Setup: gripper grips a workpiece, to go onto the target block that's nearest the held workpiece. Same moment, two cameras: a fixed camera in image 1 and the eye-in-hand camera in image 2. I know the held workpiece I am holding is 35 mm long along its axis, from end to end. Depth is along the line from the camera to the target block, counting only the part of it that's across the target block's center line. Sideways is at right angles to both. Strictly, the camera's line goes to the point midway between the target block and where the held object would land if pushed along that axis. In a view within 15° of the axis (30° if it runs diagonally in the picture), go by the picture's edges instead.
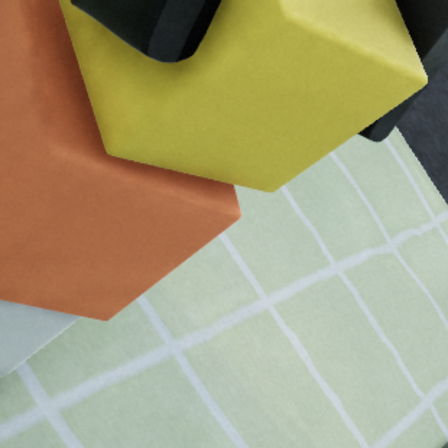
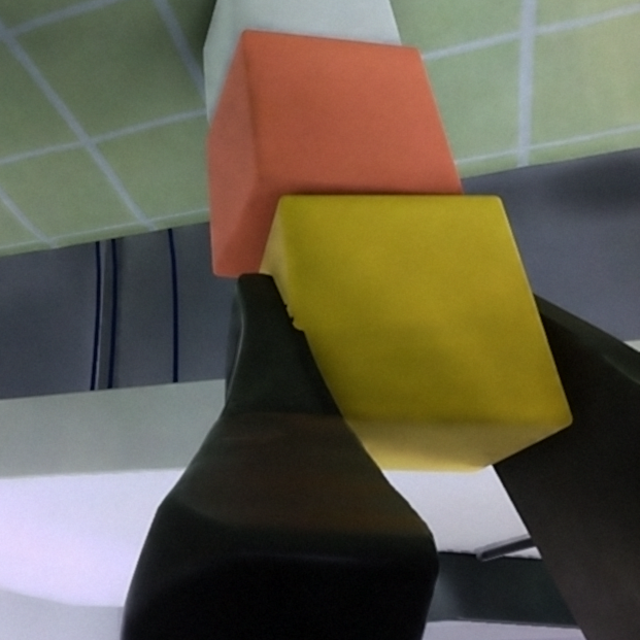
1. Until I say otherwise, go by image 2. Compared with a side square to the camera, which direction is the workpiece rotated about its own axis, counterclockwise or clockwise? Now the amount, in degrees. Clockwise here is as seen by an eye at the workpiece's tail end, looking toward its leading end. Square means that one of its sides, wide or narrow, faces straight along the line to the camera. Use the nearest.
18.3° clockwise

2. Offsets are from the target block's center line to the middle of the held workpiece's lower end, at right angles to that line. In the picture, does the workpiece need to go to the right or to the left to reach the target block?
It needs to go to the left.

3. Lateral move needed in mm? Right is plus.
-6 mm

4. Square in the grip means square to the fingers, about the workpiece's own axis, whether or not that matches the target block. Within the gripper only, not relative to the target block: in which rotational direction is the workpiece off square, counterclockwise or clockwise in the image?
Counterclockwise

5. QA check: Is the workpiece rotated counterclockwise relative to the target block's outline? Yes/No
Yes

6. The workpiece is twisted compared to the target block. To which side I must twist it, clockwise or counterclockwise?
Clockwise

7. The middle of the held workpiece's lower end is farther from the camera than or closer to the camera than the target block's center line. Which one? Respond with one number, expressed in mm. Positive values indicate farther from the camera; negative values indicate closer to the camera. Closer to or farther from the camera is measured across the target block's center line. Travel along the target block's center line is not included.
0

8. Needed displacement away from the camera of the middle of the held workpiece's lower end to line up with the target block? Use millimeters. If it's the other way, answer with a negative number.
0

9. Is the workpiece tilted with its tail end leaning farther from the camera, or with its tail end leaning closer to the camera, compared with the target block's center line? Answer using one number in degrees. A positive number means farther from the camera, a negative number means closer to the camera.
2.5

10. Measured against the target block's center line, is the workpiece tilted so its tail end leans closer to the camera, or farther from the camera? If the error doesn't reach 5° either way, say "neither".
neither
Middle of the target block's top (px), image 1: (135, 93)
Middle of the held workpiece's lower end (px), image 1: (165, 86)
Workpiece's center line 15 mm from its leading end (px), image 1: (230, 33)
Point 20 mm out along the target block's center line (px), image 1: (222, 14)
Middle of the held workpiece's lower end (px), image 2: (363, 242)
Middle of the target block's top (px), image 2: (327, 242)
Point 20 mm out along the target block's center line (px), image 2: (343, 347)
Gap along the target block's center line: 1 mm
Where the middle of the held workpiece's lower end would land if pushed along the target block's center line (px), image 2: (362, 236)
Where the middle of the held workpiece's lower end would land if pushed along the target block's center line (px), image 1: (160, 91)
